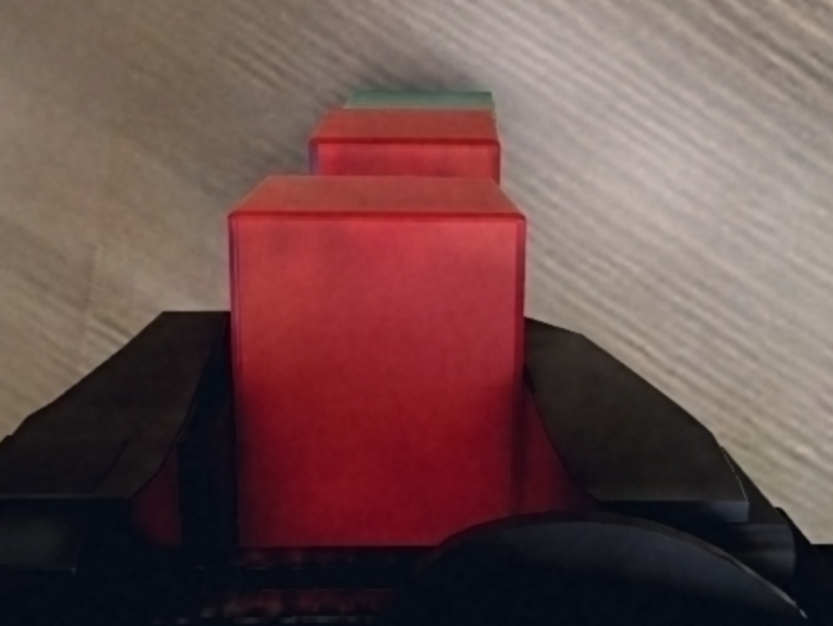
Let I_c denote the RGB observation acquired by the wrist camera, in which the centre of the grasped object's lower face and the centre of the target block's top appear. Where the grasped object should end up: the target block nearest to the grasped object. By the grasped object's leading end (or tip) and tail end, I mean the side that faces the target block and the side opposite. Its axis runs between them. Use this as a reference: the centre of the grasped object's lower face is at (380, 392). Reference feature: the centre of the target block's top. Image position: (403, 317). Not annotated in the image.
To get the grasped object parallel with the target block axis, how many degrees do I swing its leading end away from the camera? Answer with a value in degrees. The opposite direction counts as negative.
-6
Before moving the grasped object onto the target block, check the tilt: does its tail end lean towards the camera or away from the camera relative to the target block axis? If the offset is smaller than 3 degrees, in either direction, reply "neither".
Towards
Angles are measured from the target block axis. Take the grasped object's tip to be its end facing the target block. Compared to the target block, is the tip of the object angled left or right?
Left.
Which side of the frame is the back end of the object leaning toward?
Right
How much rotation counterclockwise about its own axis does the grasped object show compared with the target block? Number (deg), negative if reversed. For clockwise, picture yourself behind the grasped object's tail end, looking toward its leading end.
0
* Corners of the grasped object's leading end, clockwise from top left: (266, 174), (492, 174), (484, 592), (277, 593)
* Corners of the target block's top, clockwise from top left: (305, 140), (501, 141), (493, 478), (318, 473)
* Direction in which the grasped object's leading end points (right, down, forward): [-0.01, -0.18, 0.98]
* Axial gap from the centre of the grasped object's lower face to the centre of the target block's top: 27.6 mm
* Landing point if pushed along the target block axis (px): (393, 317)
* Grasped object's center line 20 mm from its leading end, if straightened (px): (367, 471)
